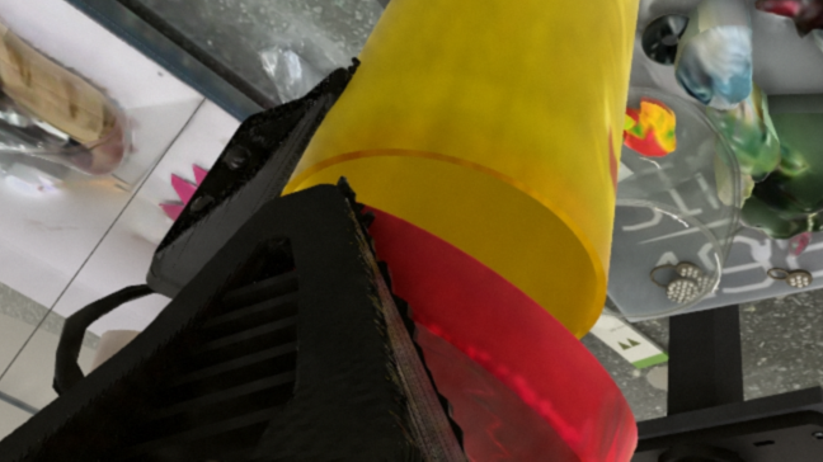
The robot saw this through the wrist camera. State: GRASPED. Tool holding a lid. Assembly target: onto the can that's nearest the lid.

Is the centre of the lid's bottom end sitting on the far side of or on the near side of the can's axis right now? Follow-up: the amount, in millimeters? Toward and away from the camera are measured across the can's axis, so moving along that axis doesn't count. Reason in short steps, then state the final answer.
Leading end at (435, 341), can at (434, 273)
Gap along the axis ≈ 25.9 mm
Pushed straight on, it lands at (461, 246)
Its miss has a component of 34.0 px to the near side
Scale that way ≈ 2.5 px/mm
Offset = 34.0 / 2.5 = 13.6 mm
=> 13.6 mm to the near side

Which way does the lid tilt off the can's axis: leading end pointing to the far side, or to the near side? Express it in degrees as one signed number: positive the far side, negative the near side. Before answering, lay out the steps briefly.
If it were straight, the lid would be seen about 60° from end-on
It's seen about 72° from end-on
Its back end leans 72 - 60 = 12° to the far side, so its leading end points to the near side
=> -12

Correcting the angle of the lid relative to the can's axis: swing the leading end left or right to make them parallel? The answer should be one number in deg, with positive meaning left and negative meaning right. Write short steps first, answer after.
Leading end at (435, 341)
10 mm back along its center line: (408, 382)
If it were straight, that would be at (422, 384)
The difference has a component of 14.4 px left
At about 5.04 px/mm, that's 14.4 / 5.04 = 2.9 mm
Its back end leans asin(2.9 / 10) = 17° that way, so its leading end points right
=> 17

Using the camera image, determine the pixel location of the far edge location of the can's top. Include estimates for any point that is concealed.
(412, 354)

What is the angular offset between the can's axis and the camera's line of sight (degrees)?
55

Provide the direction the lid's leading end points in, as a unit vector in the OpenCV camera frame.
[0.51, -0.71, 0.49]

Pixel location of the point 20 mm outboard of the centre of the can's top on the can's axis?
(413, 343)

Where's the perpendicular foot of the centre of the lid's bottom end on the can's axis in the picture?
(406, 366)
